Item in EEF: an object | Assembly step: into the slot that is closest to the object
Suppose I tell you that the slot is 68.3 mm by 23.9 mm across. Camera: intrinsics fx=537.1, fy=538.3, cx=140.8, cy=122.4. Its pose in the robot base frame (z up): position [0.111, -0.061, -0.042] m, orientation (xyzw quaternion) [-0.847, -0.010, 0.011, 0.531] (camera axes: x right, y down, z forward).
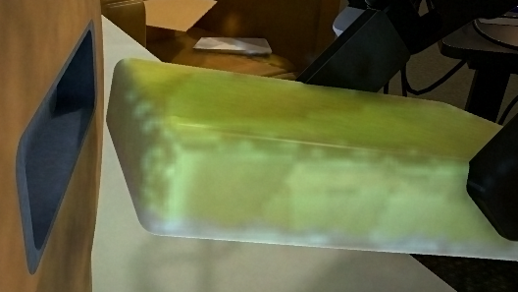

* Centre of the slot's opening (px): [69, 119]
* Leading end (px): [123, 126]
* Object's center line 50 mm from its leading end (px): [310, 148]
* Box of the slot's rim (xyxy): [22, 25, 95, 261]
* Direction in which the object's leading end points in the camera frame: [-0.97, -0.11, -0.21]
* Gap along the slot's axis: 11 mm
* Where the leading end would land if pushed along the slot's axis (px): [76, 125]
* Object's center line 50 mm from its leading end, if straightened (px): [335, 133]

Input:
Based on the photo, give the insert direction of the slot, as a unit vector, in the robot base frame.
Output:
[-1.00, 0.05, 0.00]

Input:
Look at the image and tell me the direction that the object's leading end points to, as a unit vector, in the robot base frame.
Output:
[-0.97, -0.17, 0.20]

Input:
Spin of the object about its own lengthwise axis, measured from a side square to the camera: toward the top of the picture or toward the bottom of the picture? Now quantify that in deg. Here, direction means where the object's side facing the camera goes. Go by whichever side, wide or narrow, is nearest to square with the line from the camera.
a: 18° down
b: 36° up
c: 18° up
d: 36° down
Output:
a

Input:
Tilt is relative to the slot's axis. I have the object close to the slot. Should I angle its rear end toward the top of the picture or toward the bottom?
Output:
Top

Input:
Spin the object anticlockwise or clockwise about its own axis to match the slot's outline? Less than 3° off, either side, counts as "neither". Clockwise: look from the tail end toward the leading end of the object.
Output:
Anticlockwise

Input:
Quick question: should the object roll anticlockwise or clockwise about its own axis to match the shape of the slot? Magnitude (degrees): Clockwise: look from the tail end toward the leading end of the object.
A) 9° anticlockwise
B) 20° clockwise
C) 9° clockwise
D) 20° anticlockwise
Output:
A

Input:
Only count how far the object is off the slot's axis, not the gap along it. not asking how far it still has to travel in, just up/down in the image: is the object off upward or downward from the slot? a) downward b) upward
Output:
a

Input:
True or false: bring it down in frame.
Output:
False

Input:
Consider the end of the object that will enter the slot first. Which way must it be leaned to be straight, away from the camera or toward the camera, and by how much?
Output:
Away from the camera, 17°

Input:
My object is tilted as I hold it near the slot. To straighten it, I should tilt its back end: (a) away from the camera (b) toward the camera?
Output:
b

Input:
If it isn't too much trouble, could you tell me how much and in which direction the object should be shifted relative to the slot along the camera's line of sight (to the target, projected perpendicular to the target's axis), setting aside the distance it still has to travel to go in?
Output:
8 mm toward the camera

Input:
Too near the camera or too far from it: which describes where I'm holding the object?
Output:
Too far from it.

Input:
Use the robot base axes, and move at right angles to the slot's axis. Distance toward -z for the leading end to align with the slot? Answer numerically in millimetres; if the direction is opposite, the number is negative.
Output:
-5
